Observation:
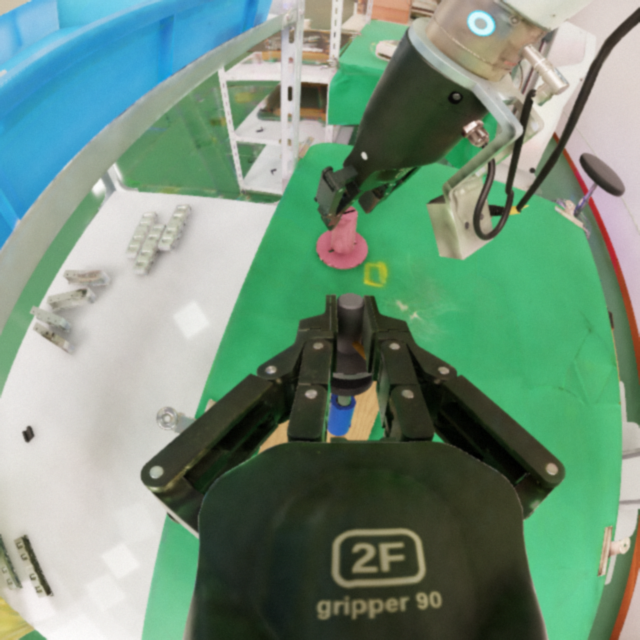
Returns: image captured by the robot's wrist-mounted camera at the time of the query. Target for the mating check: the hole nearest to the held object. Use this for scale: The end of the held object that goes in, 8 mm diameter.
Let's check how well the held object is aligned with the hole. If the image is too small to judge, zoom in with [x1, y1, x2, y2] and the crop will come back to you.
[300, 360, 400, 460]
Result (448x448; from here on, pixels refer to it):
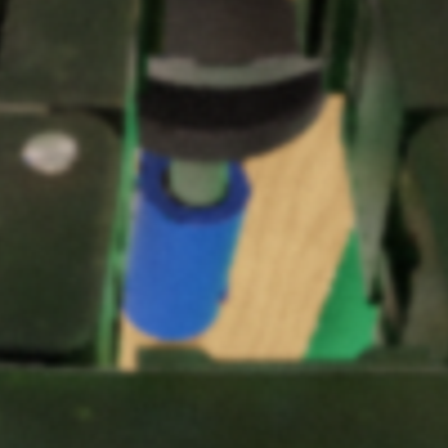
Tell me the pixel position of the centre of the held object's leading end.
(198, 187)
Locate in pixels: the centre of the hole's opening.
(195, 183)
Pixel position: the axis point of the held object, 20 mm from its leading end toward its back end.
(204, 95)
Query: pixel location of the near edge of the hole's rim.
(190, 205)
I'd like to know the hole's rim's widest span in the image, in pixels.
57
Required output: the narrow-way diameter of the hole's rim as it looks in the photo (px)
43
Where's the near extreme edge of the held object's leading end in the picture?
(193, 208)
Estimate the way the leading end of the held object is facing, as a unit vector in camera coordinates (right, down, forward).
[0.01, 0.81, 0.59]
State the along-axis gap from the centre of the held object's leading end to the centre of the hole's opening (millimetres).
5
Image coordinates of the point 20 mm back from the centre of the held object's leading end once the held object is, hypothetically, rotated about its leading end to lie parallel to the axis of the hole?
(218, 94)
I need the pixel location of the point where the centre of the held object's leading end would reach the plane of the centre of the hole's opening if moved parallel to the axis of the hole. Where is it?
(193, 209)
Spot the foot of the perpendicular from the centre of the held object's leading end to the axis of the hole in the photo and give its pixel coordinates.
(200, 161)
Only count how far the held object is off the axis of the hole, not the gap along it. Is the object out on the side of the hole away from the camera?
No
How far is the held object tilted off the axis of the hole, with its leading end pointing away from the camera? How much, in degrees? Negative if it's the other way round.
+2
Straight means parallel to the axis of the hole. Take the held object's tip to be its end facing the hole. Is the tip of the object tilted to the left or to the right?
The tip is tilted to the right.
